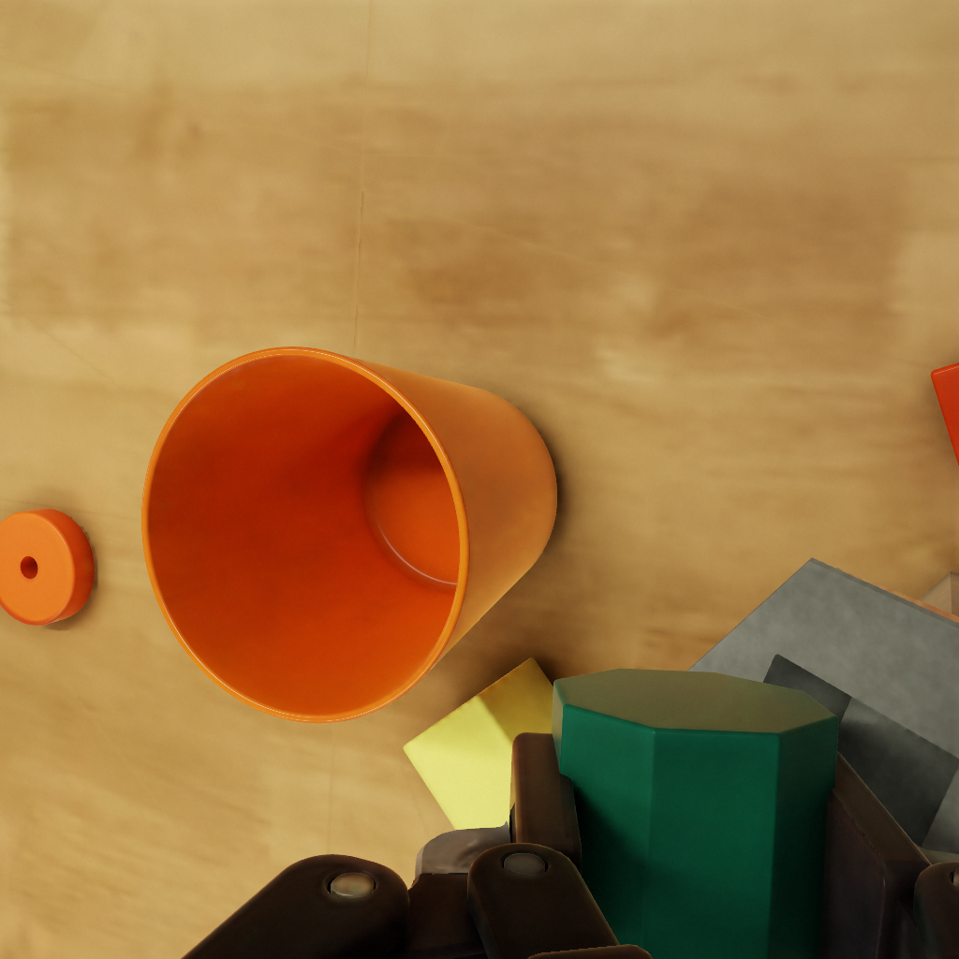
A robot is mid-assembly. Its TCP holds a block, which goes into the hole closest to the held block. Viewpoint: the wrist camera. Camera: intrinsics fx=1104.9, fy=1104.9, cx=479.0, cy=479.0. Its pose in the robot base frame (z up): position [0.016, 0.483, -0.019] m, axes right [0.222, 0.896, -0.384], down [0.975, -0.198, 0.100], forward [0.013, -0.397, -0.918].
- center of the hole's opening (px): [807, 815]
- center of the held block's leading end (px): [752, 803]
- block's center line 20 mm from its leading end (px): [675, 831]
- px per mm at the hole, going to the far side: 5.1
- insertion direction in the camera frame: [0.81, 0.30, 0.50]
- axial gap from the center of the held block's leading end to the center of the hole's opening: 13 mm
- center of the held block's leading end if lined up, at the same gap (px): [752, 802]
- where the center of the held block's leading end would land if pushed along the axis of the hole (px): [807, 816]
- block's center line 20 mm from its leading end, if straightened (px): [656, 782]

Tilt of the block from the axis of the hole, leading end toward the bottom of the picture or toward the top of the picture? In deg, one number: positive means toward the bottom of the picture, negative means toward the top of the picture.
-17.6

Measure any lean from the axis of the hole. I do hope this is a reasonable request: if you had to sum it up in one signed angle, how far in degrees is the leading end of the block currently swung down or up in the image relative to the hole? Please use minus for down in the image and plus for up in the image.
+17.6°

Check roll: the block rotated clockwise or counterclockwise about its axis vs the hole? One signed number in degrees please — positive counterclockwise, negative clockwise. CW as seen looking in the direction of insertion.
14.1

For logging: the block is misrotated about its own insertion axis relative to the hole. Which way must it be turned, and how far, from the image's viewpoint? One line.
clockwise 14.1 degrees

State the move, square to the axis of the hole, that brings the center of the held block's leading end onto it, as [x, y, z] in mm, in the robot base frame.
[-0.2, 0.1, -0.1]

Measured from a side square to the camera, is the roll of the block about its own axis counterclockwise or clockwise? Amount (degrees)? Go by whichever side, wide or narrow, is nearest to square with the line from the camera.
31.1° clockwise

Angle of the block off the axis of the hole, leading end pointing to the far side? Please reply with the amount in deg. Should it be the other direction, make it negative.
12.3

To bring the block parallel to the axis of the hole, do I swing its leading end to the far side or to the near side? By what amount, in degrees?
12.3° to the near side

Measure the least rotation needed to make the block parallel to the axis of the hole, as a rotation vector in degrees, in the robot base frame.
[10, -18, -5]

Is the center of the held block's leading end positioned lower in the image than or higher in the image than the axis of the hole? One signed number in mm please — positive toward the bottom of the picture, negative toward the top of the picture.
0

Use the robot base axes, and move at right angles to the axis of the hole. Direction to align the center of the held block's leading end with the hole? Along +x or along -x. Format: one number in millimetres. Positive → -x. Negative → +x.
0

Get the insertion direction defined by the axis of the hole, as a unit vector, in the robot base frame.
[0.48, 0.47, -0.74]
